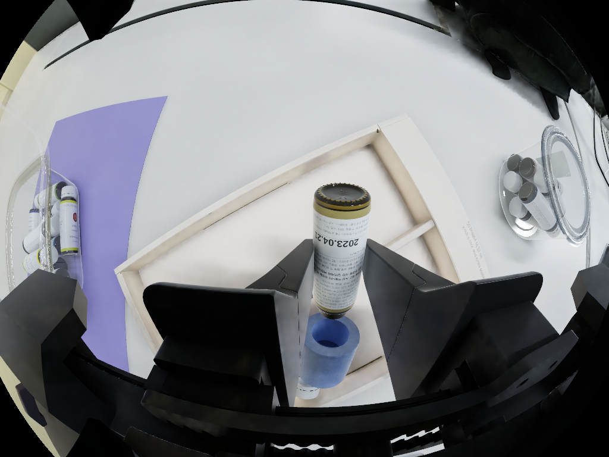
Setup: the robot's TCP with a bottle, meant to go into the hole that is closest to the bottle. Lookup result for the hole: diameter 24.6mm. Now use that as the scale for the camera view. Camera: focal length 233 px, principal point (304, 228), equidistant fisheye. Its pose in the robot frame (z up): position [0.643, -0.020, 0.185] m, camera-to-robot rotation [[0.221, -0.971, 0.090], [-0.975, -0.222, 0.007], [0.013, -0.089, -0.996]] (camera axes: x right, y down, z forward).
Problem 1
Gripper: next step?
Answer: Tilt the bottle's rear end 4° right and 7° to the far side, pivoting on its leading end. Move the bottle 1.6 mm right and 2.7 mm to the far side. Then slide it straight in.

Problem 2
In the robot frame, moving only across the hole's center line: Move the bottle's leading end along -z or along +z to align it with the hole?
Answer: -z

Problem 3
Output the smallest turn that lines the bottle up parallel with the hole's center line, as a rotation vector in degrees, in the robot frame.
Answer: [2, 7, -4]

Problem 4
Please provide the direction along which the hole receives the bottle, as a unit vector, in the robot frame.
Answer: [-0.86, -0.13, -0.50]

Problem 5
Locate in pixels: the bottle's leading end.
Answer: (333, 308)

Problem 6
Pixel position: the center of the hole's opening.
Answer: (330, 332)

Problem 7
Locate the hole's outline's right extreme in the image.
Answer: (349, 336)

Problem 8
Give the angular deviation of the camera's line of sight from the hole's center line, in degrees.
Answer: 41

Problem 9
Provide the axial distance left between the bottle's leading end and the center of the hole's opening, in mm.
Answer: 24.4

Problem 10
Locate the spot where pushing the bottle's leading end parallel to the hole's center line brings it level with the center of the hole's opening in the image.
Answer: (327, 335)
